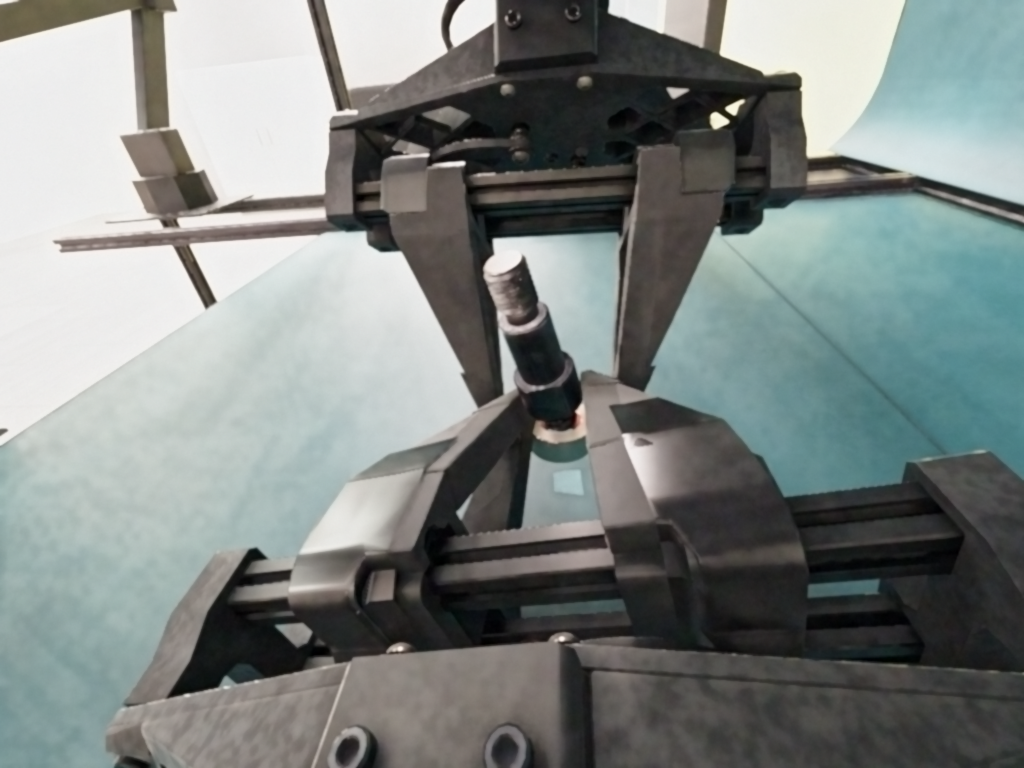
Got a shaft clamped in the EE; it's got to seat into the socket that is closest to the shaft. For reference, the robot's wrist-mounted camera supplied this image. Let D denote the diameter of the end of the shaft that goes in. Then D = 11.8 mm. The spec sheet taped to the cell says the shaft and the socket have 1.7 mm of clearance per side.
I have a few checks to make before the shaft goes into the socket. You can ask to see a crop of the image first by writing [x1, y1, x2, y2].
[490, 310, 650, 470]
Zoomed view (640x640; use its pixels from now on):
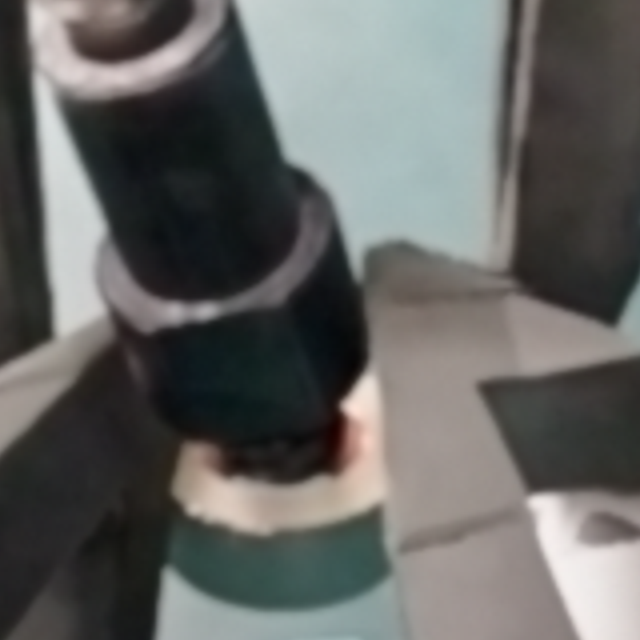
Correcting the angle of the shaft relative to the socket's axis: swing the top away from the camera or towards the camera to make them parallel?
away
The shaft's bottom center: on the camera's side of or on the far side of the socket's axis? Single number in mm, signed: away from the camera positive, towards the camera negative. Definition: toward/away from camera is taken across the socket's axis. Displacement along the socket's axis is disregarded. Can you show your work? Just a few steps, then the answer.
Bottom at (286, 443), socket at (279, 438)
Gap along the axis ≈ 2.3 mm
Pushed straight in, it lands at (287, 463)
Its miss has a component of 25.2 px towards the camera
Scale that way ≈ 7.01 px/mm
Offset = 25.2 / 7.01 = 3.6 mm
Final answer: -3.6
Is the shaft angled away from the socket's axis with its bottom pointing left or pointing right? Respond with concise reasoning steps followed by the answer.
Bottom at (286, 443)
30 mm back along its center line: (198, 207)
If it were straight, that would be at (277, 151)
The difference has a component of 79.3 px left
At about 12.71 px/mm, that's 79.3 / 12.71 = 6.2 mm
Its top leans asin(6.2 / 30) = 12° that way, so its bottom points right
Final answer: right
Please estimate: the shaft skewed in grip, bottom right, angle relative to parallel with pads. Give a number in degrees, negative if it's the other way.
0
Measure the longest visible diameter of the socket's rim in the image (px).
168
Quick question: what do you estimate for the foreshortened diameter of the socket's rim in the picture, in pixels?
106
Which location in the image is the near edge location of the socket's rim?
(281, 493)
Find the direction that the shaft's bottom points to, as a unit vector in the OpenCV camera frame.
[0.30, 0.67, 0.68]
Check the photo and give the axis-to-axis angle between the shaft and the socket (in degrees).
17
